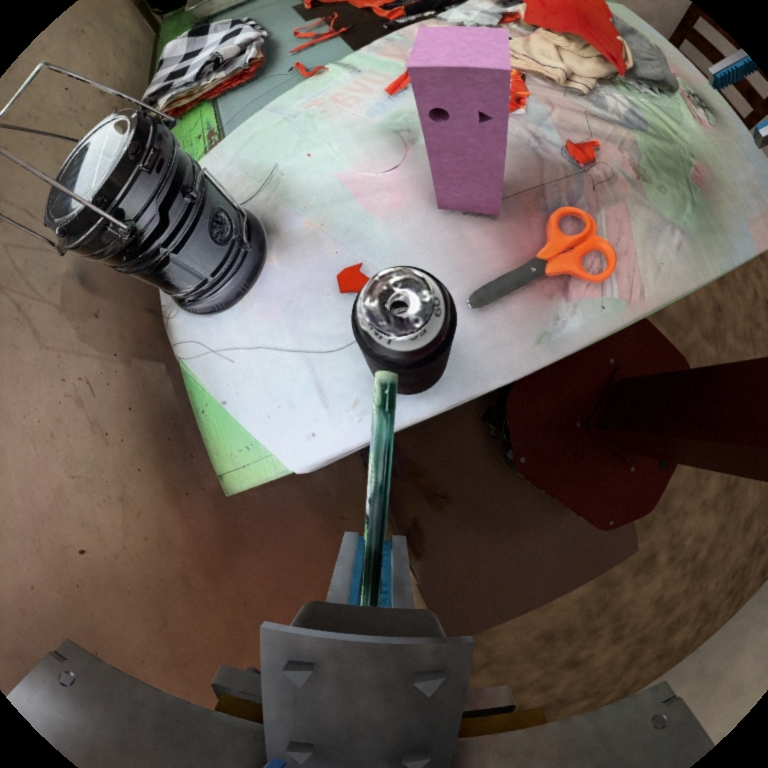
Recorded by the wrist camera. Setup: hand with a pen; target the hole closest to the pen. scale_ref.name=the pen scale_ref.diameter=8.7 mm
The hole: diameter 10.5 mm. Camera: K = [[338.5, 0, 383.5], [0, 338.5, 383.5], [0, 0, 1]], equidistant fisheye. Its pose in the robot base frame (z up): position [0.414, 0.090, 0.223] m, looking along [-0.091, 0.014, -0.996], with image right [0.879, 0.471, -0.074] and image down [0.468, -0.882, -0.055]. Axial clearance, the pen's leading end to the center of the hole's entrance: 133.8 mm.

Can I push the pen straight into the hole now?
Not yet. Tilt the pen's back end 7° left and 3° to the near side, pivoting on its leading end. Shift the pen 1.9 mm right and 2.1 mm to the near side. Then slide it straight in.
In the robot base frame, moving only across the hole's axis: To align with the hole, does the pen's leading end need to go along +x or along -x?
+x
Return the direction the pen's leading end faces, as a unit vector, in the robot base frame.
[-0.40, 0.91, 0.07]
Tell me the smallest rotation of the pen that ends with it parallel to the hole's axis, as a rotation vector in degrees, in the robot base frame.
[-4, -1, -6]
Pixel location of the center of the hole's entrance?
(438, 115)
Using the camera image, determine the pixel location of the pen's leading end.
(386, 371)
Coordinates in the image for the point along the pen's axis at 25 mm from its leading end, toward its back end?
(382, 436)
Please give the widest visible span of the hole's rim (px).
21
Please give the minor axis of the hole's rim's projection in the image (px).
14
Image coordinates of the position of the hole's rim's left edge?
(428, 113)
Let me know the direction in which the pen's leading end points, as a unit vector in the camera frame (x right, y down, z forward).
[0.07, -1.00, -0.02]
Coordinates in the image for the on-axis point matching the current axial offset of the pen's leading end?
(391, 371)
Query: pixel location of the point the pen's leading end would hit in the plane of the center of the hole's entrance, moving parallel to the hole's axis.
(434, 117)
